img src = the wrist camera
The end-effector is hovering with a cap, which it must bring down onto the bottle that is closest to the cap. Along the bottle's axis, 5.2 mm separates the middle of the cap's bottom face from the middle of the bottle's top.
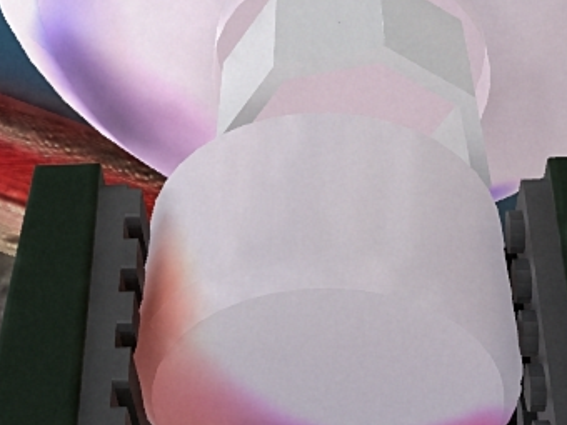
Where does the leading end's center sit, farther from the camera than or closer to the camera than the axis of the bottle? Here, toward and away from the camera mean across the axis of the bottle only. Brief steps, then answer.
Leading end at [327, 242], bottle at [355, 164]
Gap along the axis ≈ 5.2 mm
Pushed straight on, it lands at [326, 202]
Its miss has a component of 36.3 px farther from the camera
Scale that way ≈ 9.92 px/mm
Offset = 36.3 / 9.92 = 3.7 mm
So: farther
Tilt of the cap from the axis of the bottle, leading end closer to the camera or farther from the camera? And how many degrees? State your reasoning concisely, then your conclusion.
If it were straight, the cap would be seen about 39° from end-on
It's seen about 45° from end-on
Its tail end leans 45 - 39 = 6° farther from the camera, so its leading end points closer to the camera
So: closer, 6°
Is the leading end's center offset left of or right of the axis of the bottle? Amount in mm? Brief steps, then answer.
Leading end at [327, 242], bottle at [355, 164]
Gap along the axis ≈ 5.2 mm
Pushed straight on, it lands at [326, 202]
Its miss has a component of 30.6 px left
Scale that way ≈ 12.33 px/mm
Offset = 30.6 / 12.33 = 2.5 mm
So: left, 2.5 mm
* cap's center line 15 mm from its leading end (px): [330, 394]
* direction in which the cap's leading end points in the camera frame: [-0.03, -0.60, 0.80]
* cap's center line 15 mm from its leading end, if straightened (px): [329, 379]
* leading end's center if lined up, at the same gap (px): [357, 204]
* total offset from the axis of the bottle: 4.4 mm
